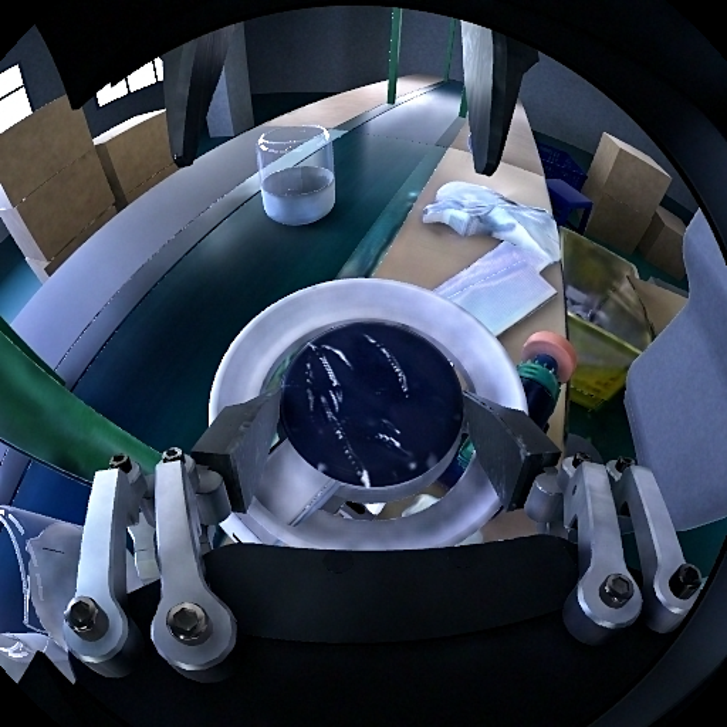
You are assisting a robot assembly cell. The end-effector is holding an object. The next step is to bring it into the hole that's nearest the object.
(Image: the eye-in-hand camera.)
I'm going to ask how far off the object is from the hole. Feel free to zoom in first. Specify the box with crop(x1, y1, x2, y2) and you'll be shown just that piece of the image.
crop(260, 380, 410, 530)
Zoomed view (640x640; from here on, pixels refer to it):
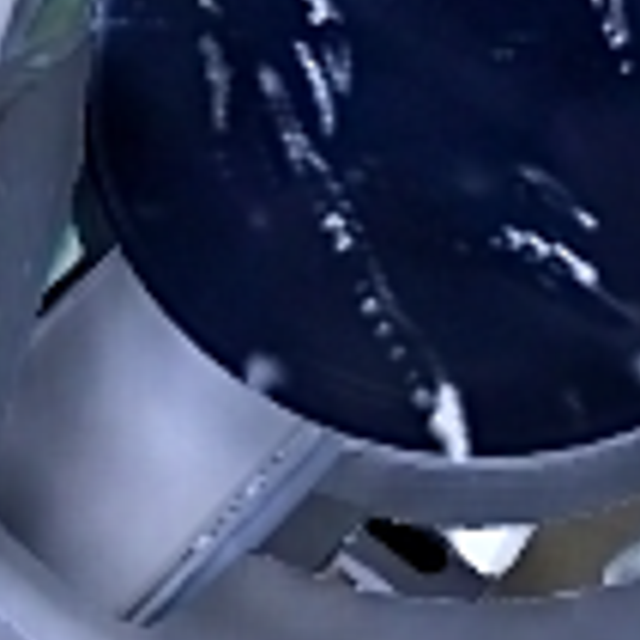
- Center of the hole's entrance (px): [358, 490]
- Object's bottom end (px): [417, 491]
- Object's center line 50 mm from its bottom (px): [424, 439]
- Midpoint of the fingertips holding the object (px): [478, 52]
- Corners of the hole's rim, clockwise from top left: [286, 399], [466, 541], [432, 582], [252, 437]
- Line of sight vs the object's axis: 12°
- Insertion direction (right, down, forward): [-0.03, 0.55, 0.83]
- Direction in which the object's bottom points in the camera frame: [-0.04, 0.57, 0.82]

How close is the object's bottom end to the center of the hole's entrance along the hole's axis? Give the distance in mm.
Can't tell exactly when looking along the axis: roughly 0 to 27 mm. A look from the side would settle it.
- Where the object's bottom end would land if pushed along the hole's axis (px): [416, 507]
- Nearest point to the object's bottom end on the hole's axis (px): [355, 473]
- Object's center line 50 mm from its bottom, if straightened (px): [420, 445]

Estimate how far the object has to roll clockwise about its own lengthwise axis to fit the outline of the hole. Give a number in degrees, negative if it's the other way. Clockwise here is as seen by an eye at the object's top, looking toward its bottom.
-2

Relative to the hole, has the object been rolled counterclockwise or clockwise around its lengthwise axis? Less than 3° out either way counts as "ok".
ok

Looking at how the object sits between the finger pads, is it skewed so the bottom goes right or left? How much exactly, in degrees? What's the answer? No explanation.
0°

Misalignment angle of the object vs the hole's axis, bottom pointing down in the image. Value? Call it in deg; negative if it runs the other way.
1

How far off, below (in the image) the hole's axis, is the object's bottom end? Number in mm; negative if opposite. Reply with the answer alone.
4.1

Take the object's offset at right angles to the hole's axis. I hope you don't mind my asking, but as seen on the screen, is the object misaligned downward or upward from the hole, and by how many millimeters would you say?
Downward, 4.1 mm

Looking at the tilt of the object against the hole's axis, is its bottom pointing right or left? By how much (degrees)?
Left, 1°
